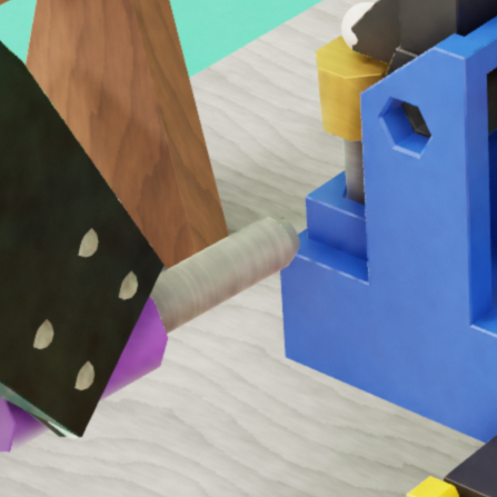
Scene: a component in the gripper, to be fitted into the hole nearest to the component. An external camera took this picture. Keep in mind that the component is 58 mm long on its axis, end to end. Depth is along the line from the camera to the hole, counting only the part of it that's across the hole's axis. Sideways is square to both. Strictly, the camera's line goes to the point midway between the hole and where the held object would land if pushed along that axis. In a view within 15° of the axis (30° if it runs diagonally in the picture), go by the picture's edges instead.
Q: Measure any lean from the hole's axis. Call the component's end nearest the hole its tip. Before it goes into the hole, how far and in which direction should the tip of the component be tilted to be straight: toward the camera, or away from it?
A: 2° away from the camera
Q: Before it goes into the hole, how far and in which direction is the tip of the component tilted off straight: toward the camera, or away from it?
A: 2° toward the camera
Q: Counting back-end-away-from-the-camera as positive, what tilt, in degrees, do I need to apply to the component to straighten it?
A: -2 degrees
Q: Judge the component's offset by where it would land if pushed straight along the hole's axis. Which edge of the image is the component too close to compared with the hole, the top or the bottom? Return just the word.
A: bottom
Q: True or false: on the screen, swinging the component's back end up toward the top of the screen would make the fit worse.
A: True
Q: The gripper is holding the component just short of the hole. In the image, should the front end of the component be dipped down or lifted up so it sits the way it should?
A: up
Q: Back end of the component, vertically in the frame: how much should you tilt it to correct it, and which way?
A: 4°, down
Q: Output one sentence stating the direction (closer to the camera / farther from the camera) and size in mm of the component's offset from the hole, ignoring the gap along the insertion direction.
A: The component is 1 mm closer to the camera.
